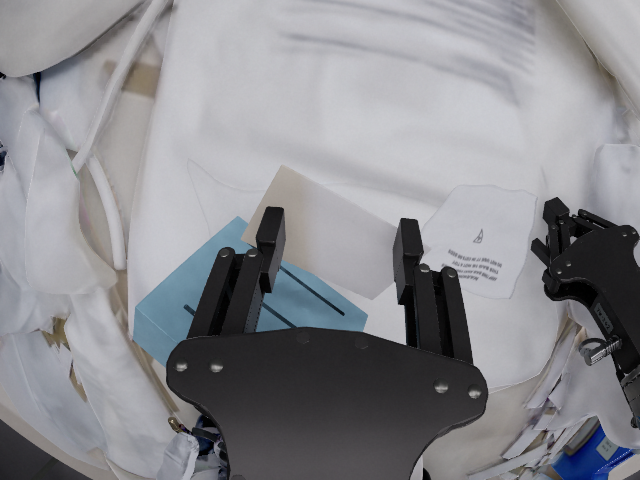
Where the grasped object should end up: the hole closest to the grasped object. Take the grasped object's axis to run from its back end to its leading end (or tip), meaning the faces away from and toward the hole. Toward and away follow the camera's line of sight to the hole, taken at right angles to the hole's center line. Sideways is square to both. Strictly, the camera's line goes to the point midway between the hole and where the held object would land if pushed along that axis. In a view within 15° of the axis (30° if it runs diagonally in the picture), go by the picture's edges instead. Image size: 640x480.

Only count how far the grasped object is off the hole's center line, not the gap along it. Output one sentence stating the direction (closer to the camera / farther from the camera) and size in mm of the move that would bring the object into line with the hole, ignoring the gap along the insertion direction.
Move it 6.7 mm closer to the camera.
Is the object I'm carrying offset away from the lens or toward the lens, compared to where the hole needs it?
It's offset away from the lens.
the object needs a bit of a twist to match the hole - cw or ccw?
cw
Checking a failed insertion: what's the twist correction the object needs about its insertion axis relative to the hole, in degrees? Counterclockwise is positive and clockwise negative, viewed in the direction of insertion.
-17°
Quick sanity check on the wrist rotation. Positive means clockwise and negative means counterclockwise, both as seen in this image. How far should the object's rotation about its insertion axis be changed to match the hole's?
17°
